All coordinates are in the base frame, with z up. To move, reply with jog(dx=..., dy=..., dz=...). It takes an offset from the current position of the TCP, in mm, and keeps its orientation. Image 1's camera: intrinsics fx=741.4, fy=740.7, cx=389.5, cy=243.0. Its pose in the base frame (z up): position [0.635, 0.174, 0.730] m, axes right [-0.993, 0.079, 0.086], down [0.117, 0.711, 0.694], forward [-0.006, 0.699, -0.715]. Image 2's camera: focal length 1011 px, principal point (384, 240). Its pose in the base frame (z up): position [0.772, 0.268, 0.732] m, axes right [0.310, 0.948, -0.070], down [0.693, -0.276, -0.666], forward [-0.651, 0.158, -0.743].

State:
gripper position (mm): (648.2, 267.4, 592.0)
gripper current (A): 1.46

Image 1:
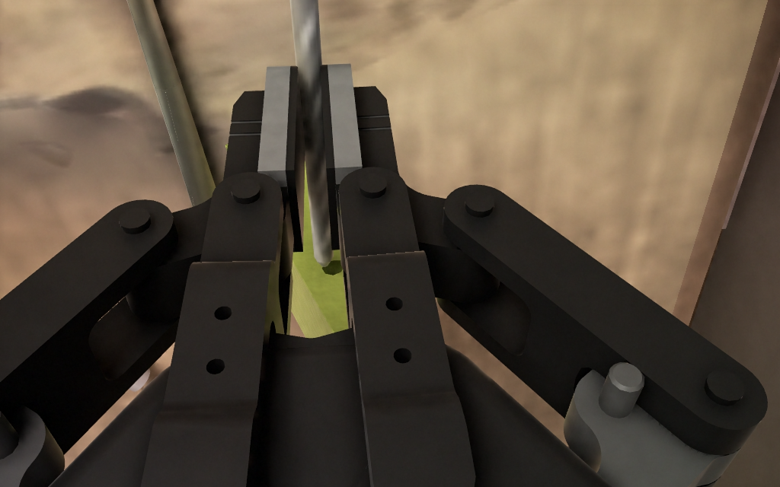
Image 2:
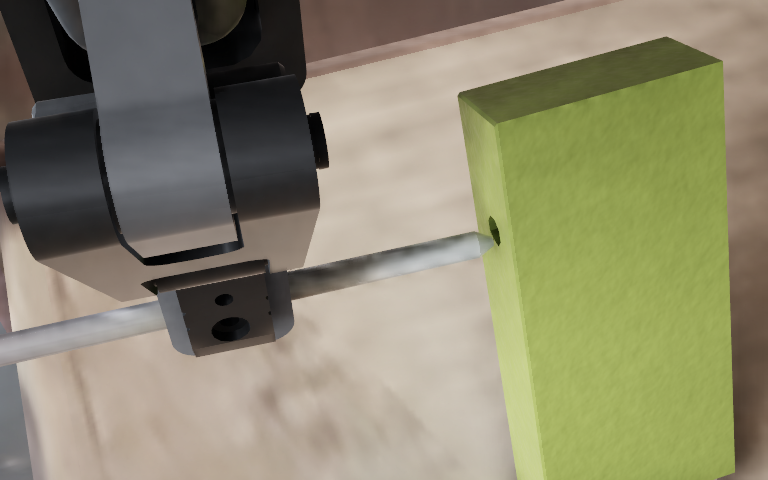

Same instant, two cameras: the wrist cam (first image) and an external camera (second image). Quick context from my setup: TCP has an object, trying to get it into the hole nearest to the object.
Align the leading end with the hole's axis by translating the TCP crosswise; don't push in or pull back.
jog(dx=-2.2, dy=0.0, dz=0.1)
